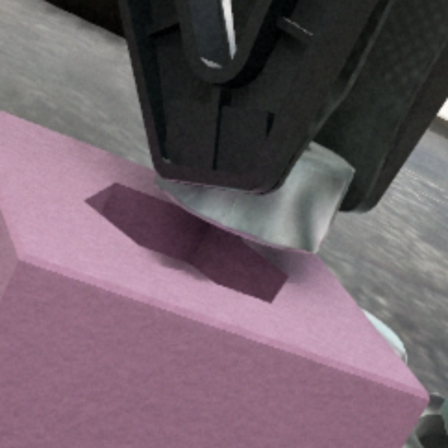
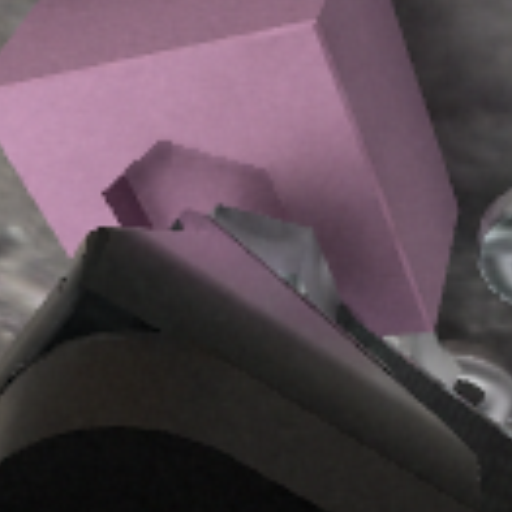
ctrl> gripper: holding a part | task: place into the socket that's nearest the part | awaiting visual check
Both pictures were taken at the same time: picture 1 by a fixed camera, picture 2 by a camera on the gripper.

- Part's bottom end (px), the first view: (239, 218)
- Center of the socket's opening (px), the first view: (190, 240)
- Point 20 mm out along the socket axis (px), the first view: (275, 70)
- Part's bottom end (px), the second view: (253, 272)
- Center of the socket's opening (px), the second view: (200, 222)
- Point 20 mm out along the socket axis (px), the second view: (147, 343)
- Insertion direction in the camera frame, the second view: [0.29, -0.69, 0.66]
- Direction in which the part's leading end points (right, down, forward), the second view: [0.25, -0.64, 0.73]
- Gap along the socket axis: 2.7 mm
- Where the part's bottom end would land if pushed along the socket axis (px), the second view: (259, 257)
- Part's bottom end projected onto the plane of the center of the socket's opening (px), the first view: (228, 239)
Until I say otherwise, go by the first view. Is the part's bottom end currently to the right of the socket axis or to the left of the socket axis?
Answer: Right
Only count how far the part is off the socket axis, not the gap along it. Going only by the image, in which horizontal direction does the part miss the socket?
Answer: Rightward
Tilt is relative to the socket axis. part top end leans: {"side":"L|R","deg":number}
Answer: {"side":"L","deg":5}
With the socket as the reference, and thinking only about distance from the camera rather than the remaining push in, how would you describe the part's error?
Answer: Further from the camera than the target
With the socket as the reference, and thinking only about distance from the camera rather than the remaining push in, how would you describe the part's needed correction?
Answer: Closer to the camera
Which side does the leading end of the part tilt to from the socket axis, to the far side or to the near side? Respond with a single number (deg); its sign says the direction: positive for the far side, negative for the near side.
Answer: -3
